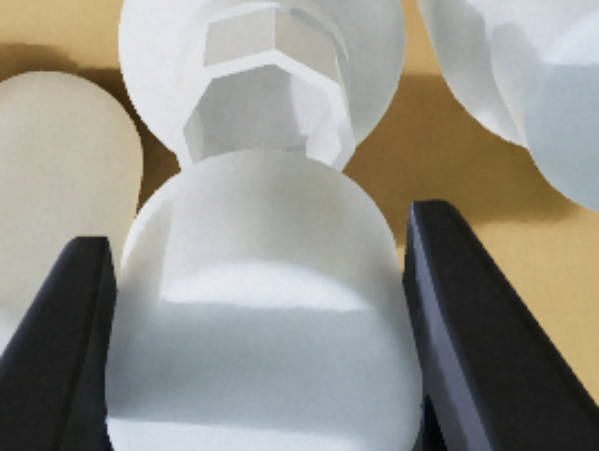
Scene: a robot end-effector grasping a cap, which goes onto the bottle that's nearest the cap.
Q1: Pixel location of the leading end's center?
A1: (259, 275)
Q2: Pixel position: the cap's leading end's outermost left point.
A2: (121, 276)
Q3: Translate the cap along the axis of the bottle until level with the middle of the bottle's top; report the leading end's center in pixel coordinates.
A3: (259, 163)
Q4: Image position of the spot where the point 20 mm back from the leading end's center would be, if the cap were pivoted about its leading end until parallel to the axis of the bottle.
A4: (259, 397)
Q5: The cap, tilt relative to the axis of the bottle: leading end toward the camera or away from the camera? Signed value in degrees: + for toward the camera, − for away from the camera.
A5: -1
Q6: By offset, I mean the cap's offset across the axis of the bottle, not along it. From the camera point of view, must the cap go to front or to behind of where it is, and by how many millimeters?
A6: To front, 3.0 mm
